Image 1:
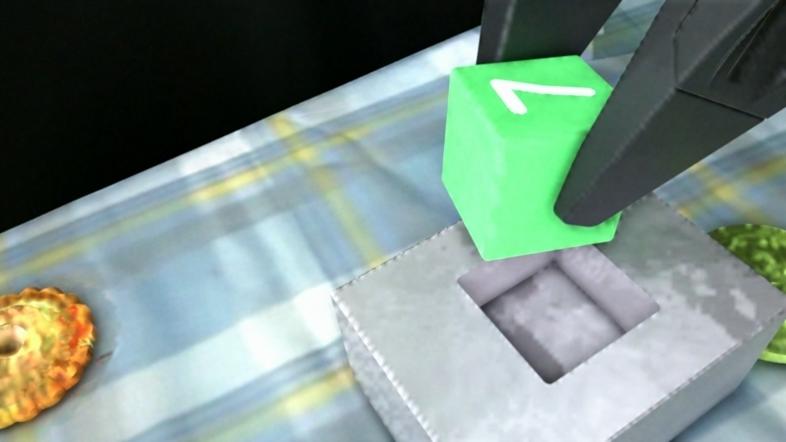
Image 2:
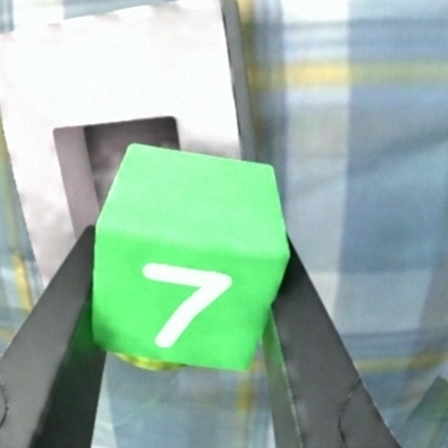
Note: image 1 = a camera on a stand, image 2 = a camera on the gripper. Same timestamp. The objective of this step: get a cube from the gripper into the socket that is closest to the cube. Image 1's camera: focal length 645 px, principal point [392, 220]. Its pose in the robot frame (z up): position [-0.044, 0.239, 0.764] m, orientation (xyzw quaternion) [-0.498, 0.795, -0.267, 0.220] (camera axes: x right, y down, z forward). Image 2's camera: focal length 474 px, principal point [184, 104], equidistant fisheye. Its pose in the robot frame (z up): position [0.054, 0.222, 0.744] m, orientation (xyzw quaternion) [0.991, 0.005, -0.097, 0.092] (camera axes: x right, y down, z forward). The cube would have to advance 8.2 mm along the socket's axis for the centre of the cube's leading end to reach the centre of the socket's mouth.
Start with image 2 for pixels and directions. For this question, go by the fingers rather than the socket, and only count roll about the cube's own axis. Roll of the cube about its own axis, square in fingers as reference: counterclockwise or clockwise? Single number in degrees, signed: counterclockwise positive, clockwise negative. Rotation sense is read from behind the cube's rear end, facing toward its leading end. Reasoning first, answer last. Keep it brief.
Across its leading end, its midline runs from [123, 202] to [258, 223]
Square in the fingers, that would run from [124, 212] to [260, 213]
So it's rolled about 10° clockwise
=> -10
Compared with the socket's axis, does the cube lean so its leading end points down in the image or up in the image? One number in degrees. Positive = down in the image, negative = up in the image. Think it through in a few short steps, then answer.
Leading end at [191, 213]
30 mm back along its center line: [180, 310]
If it were straight, that would be at [157, 285]
The difference has a component of 24.4 px down in the image
At about 4.95 px/mm, that's 24.4 / 4.95 = 4.9 mm
Its rear end leans asin(4.9 / 30) = 9° that way, so its leading end points up in the image
=> -9
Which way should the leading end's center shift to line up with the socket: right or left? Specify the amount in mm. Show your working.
Leading end at [191, 213], socket at [122, 185]
Gap along the axis ≈ 8.2 mm
Pushed straight in, it lands at [197, 200]
Its miss has a component of 75.9 px right
Scale that way ≈ 4.1 px/mm
Offset = 75.9 / 4.1 = 18.5 mm
=> 18.5 mm left
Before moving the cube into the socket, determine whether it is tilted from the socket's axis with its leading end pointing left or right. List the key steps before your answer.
Leading end at [191, 213]
30 mm back along its center line: [180, 310]
If it were straight, that would be at [157, 285]
The difference has a component of 21.5 px right
At about 6.01 px/mm, that's 21.5 / 6.01 = 3.6 mm
Its rear end leans asin(3.6 / 30) = 7° that way, so its leading end points left
=> left
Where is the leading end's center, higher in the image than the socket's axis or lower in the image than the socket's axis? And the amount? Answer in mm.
2.2 mm lower
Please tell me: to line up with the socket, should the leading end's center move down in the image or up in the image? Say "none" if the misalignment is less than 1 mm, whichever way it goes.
up
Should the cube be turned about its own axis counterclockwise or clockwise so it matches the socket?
counterclockwise
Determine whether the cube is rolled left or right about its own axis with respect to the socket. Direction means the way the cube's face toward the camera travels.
right
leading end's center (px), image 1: [522, 209]
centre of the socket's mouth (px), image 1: [555, 293]
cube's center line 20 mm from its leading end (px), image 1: [536, 135]
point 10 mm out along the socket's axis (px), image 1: [560, 266]
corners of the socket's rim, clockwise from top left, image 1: [454, 279], [561, 217], [662, 308], [548, 386]
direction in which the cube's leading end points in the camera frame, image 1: [-0.02, 0.77, 0.64]
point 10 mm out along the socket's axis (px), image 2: [107, 200]
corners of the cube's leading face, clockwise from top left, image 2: [129, 141], [273, 163], [244, 274], [119, 255]
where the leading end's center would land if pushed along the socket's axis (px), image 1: [520, 232]
